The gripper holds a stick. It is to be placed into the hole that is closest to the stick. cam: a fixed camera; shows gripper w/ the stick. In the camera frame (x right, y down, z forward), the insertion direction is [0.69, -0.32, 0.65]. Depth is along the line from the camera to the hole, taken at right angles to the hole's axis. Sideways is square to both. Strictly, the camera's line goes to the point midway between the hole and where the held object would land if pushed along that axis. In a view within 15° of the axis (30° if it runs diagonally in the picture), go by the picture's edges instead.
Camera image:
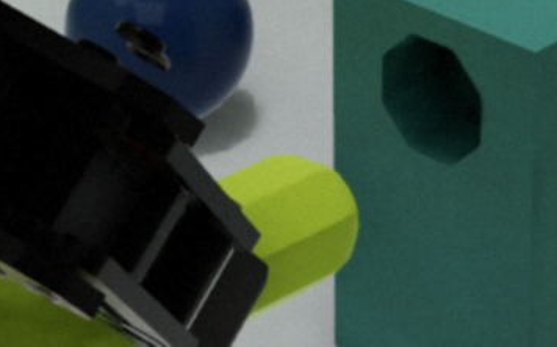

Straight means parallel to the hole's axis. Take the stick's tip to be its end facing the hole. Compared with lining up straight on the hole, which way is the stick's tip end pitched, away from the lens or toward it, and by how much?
Away from the lens, 4°
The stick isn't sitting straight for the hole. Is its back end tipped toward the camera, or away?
Toward
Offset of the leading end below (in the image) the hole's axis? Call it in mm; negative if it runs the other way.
6.6
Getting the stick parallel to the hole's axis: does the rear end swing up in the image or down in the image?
down
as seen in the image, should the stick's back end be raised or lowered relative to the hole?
it should be lowered.
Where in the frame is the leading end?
(323, 207)
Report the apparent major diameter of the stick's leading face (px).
107 px
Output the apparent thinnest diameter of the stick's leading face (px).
73 px
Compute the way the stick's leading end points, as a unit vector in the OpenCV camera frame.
[0.66, -0.26, 0.70]
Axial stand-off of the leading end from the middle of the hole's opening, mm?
28.1 mm
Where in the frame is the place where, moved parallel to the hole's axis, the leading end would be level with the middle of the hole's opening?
(453, 138)
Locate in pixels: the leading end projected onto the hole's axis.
(299, 167)
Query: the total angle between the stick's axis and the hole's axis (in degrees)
5°
